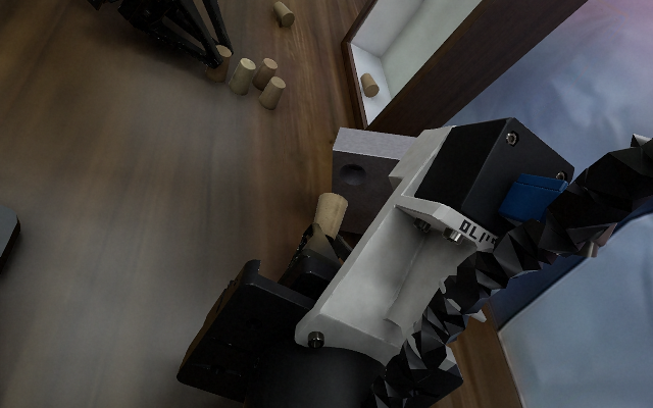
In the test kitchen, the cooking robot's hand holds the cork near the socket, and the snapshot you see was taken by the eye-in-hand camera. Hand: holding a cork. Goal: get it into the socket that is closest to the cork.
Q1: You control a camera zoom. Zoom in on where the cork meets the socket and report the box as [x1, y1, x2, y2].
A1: [290, 140, 400, 250]
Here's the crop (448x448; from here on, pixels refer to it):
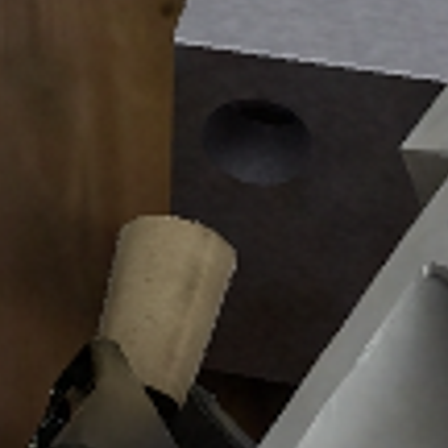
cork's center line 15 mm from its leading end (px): [156, 322]
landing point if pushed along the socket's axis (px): [214, 123]
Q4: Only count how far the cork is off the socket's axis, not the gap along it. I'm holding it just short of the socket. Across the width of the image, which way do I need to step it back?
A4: To the right.
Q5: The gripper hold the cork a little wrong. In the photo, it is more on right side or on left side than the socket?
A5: Left side
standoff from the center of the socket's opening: 33.7 mm
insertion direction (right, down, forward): [0.22, -0.73, 0.65]
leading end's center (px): [177, 248]
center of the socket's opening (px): [256, 143]
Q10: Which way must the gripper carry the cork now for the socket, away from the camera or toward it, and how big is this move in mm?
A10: Away from the camera, 2.2 mm.
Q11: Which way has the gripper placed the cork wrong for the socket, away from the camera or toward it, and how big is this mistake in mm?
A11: Toward the camera, 2.2 mm.
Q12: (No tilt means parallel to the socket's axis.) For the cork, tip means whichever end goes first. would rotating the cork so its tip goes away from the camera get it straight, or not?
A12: yes
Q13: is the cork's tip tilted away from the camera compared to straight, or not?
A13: no
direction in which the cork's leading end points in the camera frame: [0.25, -0.84, 0.48]
